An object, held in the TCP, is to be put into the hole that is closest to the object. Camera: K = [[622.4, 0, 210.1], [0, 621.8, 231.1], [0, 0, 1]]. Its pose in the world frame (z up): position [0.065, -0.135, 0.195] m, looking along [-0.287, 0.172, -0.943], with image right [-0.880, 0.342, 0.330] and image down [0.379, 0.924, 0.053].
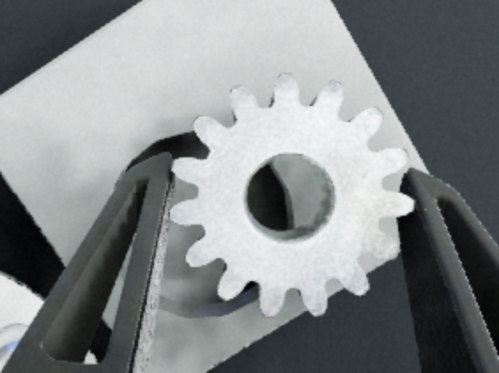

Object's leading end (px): (281, 196)
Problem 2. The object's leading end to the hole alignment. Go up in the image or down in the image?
Down
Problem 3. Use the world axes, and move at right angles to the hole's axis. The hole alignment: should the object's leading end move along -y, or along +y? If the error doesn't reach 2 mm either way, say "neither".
+y
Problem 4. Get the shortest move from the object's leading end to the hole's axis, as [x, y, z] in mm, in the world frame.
[18.2, 3.0, -6.3]
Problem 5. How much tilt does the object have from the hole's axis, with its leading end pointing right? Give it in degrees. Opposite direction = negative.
+5
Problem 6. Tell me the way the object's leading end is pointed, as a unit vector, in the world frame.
[-0.36, 0.13, -0.92]
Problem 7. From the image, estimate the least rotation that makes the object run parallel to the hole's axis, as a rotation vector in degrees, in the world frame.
[-7, -2, 2]
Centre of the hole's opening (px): (200, 227)
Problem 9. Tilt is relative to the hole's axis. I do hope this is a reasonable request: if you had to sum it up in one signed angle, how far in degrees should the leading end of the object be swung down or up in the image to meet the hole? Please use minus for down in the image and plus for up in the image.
+6°
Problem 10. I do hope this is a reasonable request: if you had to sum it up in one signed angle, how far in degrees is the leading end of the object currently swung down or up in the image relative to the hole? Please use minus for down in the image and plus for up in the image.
-6°
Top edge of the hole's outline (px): (199, 130)
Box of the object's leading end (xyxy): [182, 95, 382, 294]
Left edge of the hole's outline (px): (104, 227)
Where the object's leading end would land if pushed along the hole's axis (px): (271, 187)
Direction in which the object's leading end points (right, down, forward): [0.06, -0.07, 1.00]
